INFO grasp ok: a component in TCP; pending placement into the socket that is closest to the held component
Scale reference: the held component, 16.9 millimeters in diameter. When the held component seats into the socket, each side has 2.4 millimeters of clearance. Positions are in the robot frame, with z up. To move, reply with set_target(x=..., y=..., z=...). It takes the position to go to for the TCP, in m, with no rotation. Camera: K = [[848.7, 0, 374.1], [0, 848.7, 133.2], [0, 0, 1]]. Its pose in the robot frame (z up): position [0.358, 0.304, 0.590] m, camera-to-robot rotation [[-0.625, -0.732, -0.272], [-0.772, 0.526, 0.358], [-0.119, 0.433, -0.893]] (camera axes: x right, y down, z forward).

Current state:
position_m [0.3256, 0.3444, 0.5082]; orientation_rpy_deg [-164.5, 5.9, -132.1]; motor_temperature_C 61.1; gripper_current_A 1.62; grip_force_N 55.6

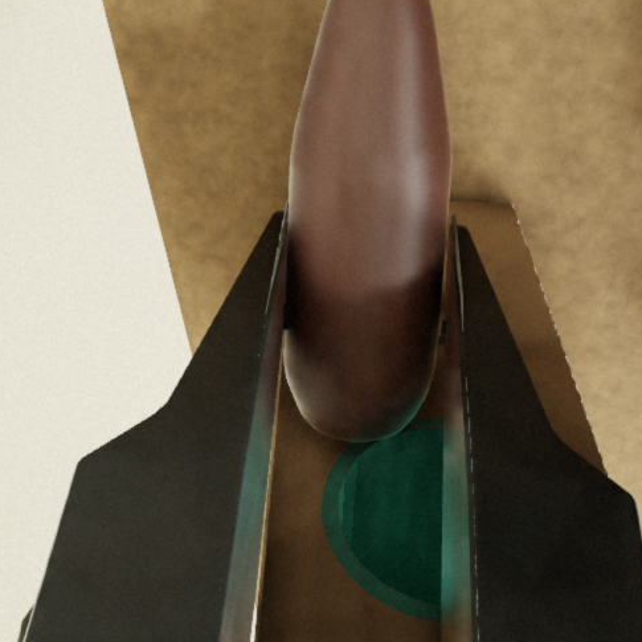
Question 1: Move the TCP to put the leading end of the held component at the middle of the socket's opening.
set_target(x=0.3169, y=0.3382, z=0.5171)
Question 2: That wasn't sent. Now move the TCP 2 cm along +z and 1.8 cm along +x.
set_target(x=0.3436, y=0.3444, z=0.5282)
